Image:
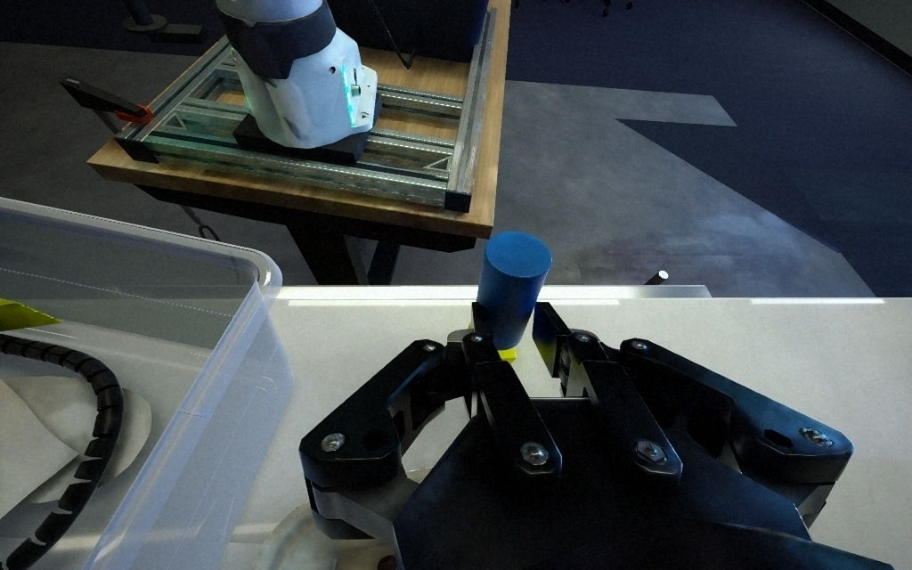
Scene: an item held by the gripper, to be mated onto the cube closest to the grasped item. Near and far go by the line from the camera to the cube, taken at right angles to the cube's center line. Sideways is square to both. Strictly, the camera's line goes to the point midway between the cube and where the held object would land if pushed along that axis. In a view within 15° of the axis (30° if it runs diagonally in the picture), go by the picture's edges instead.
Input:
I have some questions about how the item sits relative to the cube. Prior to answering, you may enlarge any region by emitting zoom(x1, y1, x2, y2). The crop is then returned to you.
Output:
zoom(430, 230, 610, 410)
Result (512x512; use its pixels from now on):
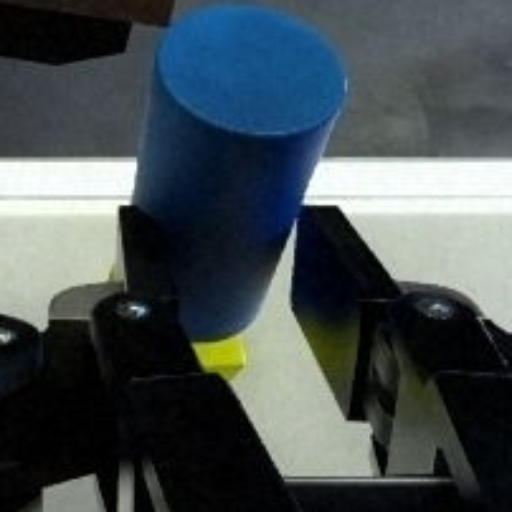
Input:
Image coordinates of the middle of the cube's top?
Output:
(178, 312)
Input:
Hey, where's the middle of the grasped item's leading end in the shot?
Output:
(191, 280)
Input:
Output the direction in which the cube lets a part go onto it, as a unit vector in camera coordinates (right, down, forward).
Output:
[-0.10, 0.51, 0.86]
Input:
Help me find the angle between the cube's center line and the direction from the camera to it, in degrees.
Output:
24 deg
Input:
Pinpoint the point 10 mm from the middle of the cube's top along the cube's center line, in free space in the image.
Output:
(186, 296)
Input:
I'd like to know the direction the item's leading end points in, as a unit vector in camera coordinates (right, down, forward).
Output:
[-0.07, 0.65, 0.76]
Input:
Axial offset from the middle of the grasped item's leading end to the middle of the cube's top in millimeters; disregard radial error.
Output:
29 mm
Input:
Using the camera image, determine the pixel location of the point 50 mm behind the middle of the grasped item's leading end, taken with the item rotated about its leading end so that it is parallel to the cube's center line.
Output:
(257, 157)
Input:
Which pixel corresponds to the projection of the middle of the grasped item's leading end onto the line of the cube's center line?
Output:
(205, 262)
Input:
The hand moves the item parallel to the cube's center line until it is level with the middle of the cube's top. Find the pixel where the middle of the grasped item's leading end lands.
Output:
(165, 328)
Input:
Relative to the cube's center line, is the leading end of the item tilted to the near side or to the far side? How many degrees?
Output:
Near side, 8 deg
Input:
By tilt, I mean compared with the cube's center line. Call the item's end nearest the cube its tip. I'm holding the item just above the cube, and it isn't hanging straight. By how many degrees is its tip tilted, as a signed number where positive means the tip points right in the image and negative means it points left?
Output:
6°
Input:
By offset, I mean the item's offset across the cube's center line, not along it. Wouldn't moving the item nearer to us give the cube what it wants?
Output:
No
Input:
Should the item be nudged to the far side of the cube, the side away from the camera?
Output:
Yes
